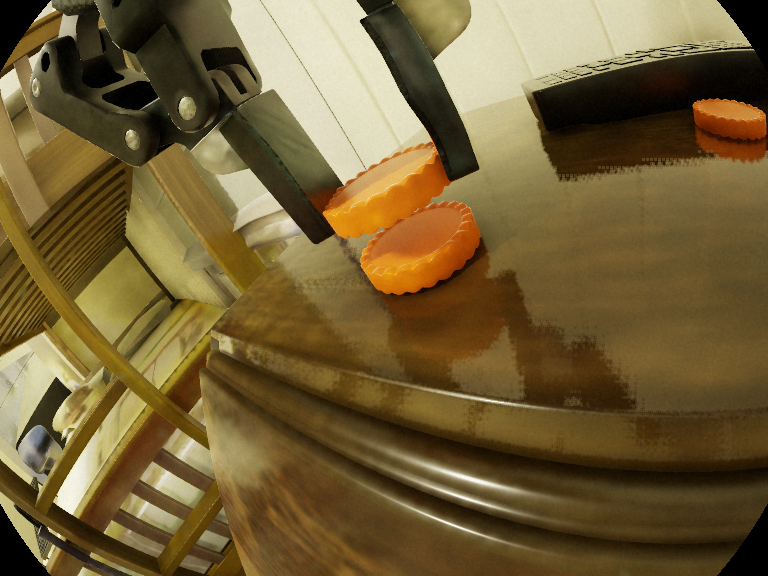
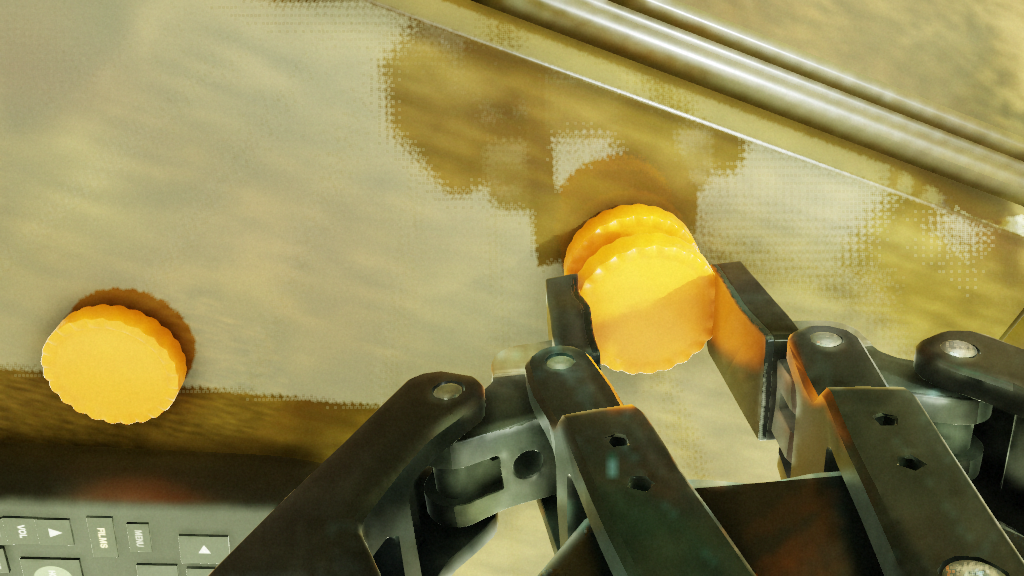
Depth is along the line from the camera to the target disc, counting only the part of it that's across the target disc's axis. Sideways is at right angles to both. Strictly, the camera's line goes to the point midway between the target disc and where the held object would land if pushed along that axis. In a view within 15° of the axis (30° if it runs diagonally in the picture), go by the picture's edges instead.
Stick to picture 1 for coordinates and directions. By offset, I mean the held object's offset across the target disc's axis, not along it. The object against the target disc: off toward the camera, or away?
toward the camera
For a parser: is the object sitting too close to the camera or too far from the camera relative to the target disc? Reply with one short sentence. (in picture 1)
It is too close to the camera.
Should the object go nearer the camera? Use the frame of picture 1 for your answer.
No
